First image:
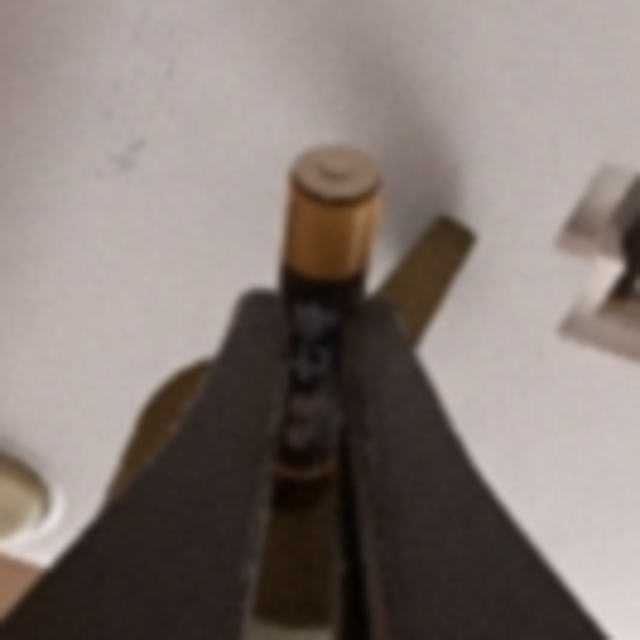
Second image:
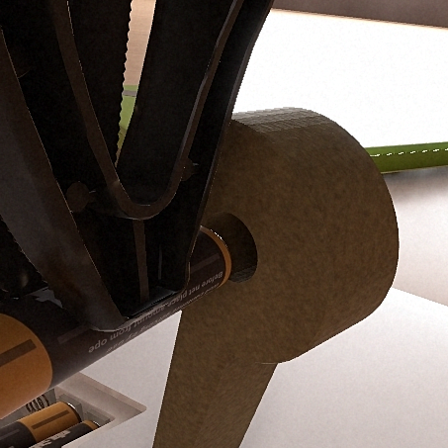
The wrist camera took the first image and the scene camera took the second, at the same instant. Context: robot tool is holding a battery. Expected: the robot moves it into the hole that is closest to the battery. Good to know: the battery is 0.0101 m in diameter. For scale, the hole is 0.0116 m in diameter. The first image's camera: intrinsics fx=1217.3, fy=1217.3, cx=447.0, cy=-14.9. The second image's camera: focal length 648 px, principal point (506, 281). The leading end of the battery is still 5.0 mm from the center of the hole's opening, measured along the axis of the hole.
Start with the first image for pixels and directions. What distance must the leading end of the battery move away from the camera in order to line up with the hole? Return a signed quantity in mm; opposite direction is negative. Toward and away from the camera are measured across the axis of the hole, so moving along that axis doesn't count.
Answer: 0.2
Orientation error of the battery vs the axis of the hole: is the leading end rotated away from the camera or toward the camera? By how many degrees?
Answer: 5 degrees away
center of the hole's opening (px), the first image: (288, 473)
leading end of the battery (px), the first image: (300, 448)
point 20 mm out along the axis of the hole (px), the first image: (343, 367)
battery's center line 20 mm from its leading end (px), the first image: (315, 331)
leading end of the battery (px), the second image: (204, 255)
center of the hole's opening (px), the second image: (230, 247)
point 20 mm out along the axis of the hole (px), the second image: (108, 287)
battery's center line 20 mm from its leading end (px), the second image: (102, 308)
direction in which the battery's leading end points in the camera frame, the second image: [0.20, -0.36, 0.91]
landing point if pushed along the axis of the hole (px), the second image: (230, 246)
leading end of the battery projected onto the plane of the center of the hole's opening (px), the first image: (287, 474)
